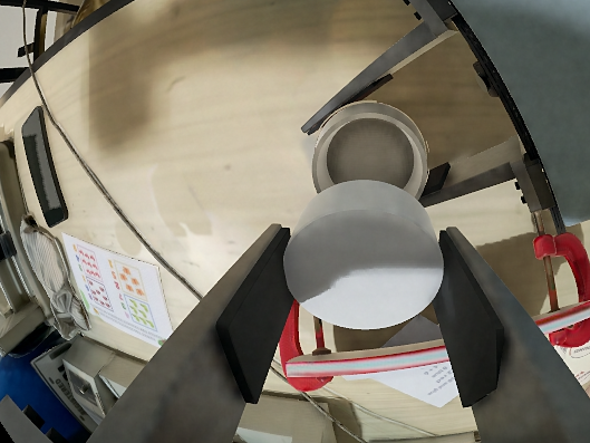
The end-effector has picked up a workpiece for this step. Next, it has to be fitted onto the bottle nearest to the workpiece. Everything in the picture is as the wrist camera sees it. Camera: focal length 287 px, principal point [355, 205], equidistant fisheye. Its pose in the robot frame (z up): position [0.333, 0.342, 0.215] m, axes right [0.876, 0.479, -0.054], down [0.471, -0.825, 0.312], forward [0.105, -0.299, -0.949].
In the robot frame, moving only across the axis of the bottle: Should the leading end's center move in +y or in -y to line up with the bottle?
+y
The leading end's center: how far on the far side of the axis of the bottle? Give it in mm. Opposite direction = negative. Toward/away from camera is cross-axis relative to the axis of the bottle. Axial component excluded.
25
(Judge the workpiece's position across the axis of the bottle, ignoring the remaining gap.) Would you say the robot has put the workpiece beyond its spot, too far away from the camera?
Yes
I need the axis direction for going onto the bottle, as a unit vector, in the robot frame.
[0.00, 0.00, -1.00]
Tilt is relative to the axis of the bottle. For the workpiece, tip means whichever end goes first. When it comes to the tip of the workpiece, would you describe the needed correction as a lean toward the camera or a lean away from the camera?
Away
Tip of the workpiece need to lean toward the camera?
No
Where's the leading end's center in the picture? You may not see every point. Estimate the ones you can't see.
[364, 245]
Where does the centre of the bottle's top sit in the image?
[369, 171]
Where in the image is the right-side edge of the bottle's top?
[427, 175]
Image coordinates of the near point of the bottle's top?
[372, 112]
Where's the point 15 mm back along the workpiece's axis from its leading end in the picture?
[363, 271]
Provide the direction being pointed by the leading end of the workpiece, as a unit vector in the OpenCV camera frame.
[0.05, -0.46, 0.88]
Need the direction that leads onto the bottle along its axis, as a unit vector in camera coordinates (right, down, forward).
[0.05, -0.31, 0.95]
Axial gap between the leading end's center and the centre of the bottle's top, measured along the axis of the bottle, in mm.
Can't tell exactly when looking along the axis: probably 6 to 18 mm. A look from the side would settle it.
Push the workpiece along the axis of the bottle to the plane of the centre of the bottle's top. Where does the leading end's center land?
[365, 229]
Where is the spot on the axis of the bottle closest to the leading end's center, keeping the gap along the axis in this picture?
[369, 180]
